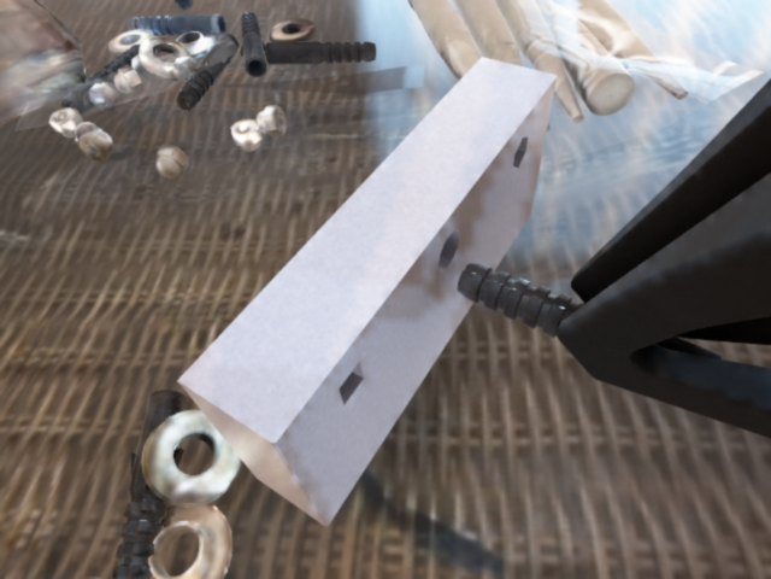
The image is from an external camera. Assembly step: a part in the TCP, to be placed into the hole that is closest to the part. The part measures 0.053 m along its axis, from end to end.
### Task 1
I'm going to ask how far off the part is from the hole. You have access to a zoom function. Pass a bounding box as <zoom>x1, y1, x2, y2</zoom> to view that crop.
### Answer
<zoom>420, 160, 600, 340</zoom>
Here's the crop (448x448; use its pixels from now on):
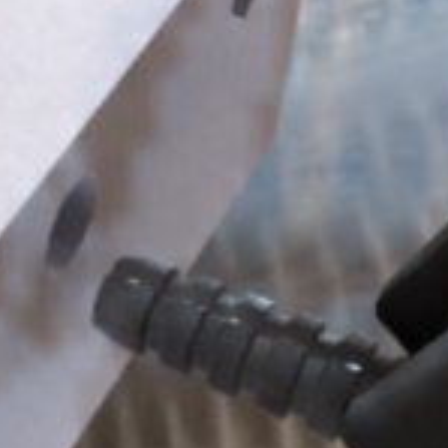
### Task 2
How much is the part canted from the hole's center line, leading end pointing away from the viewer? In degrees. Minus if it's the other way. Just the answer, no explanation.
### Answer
0
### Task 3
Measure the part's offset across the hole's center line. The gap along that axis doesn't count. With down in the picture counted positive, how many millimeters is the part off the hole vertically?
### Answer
4 mm
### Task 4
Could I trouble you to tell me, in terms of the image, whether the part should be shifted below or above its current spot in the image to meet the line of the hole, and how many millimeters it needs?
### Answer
Above, 4 mm
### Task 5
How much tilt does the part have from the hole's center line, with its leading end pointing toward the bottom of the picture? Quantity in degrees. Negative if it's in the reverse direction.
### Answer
1
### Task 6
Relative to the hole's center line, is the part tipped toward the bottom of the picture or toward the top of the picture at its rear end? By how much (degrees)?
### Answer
up, 1°
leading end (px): [106, 290]
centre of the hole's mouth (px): [72, 224]
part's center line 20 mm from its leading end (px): [314, 375]
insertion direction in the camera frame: [-0.84, -0.39, 0.38]
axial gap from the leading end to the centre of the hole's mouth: 6 mm
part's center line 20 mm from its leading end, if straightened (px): [313, 377]
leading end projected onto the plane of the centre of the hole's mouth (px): [53, 268]
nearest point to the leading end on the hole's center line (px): [125, 246]
